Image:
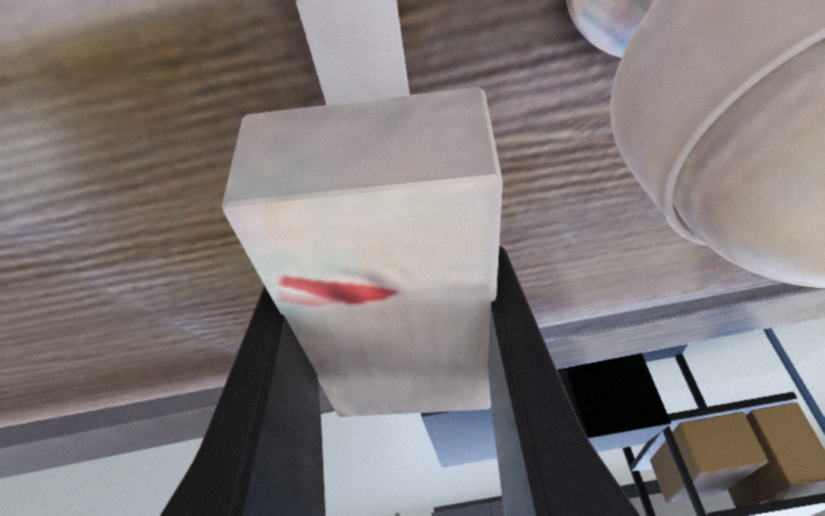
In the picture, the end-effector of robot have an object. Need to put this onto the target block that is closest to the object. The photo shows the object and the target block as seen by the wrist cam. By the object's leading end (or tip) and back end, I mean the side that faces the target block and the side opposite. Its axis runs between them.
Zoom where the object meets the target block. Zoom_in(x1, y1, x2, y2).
zoom_in(50, 0, 540, 490)
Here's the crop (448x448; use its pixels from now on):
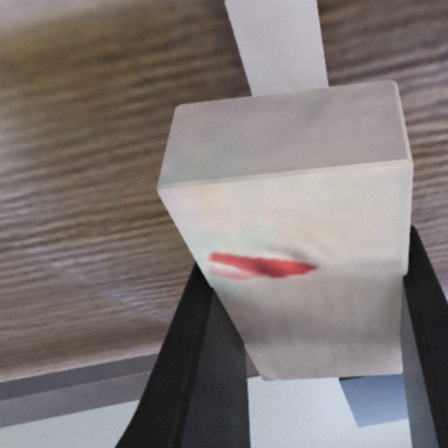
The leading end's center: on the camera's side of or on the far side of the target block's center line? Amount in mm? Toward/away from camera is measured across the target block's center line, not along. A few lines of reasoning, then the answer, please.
Leading end at [311, 232], target block at [299, 132]
Gap along the axis ≈ 28.0 mm
Pushed straight on, it lands at [297, 125]
Its miss has a component of 6.6 px towards the camera
Scale that way ≈ 3.67 px/mm
Offset = 6.6 / 3.67 = 1.8 mm
Answer: 1.8 mm to the camera's side
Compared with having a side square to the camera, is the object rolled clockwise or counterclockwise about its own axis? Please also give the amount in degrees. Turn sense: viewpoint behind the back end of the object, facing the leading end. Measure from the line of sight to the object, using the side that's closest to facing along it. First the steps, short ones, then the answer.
Across its leading end, its midline runs from [230, 238] to [395, 226]
Square to the camera, that would run from [228, 232] to [394, 233]
So it's rolled about 8° counterclockwise
Answer: 8 degrees counterclockwise
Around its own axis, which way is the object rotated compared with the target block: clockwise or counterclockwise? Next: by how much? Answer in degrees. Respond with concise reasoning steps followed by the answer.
Across its leading end, its midline runs from [230, 238] to [395, 226]
Matched to the target block, that would run from [230, 239] to [395, 225]
So it's rolled about 1° clockwise
Answer: 1 degree clockwise
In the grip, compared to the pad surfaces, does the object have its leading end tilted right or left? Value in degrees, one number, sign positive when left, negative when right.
-1
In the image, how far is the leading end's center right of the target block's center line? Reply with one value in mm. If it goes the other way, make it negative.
-0.2
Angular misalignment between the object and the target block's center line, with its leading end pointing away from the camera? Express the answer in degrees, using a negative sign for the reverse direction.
1
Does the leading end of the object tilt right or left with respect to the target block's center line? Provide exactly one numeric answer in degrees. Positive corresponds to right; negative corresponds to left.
6
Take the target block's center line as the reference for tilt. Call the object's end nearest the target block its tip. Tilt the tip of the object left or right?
Left
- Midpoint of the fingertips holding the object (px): [318, 253]
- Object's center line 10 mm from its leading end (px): [311, 281]
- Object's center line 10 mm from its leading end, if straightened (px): [318, 281]
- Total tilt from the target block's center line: 6 degrees
